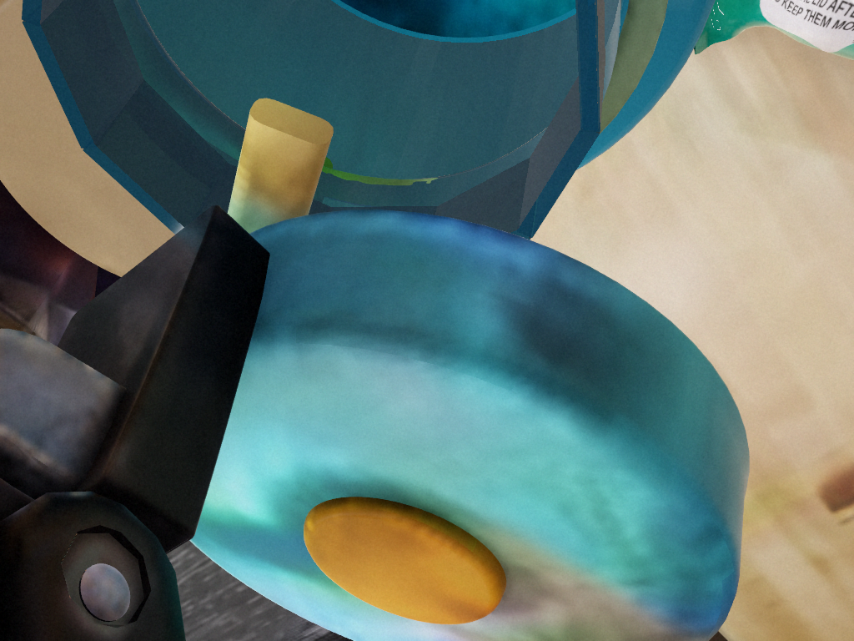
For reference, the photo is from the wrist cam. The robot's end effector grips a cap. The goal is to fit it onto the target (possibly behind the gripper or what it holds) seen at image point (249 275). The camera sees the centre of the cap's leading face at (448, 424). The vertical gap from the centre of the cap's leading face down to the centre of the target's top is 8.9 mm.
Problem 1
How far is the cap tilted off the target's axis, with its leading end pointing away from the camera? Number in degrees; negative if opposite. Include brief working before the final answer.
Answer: Leading end at (448, 424)
20 mm back along its center line: (401, 572)
If it were straight, that would be at (419, 570)
The difference has a component of 8.9 px further from the camera
At about 4.94 px/mm, that's 8.9 / 4.94 = 1.8 mm
Its rear end leans asin(1.8 / 20) = 5° that way, so its leading end points nearer to the camera
Answer: -5
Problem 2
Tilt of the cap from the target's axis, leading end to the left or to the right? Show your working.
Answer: Leading end at (448, 424)
20 mm back along its center line: (401, 572)
If it were straight, that would be at (419, 570)
The difference has a component of 15.3 px to the left
At about 9.3 px/mm, that's 15.3 / 9.3 = 1.6 mm
Its rear end leans asin(1.6 / 20) = 5° that way, so its leading end points to the right
Answer: right
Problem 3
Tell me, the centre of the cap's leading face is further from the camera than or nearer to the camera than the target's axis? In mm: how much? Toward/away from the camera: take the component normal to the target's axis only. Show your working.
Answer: Leading end at (448, 424), target at (249, 275)
Gap along the axis ≈ 8.9 mm
Pushed straight on, it lands at (459, 371)
Its miss has a component of 27.0 px further from the camera
Scale that way ≈ 5.48 px/mm
Offset = 27.0 / 5.48 = 4.9 mm
Answer: further, 4.9 mm
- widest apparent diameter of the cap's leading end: 586 px
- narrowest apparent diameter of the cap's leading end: 338 px
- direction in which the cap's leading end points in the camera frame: [0.27, -0.72, 0.64]
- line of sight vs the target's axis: 46 deg
